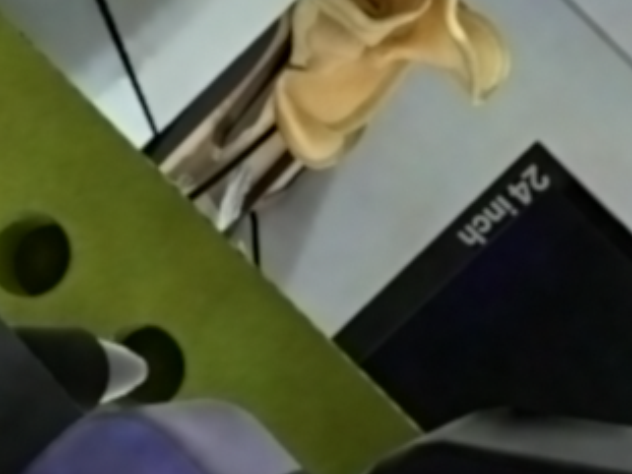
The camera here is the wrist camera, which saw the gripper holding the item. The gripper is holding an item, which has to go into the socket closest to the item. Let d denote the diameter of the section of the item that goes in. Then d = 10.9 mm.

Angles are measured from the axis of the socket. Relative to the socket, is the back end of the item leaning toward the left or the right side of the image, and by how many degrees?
Toward the left side, 19.5 degrees

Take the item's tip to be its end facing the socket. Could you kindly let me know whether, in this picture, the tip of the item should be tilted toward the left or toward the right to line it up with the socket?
The tip should be tilted toward the left.
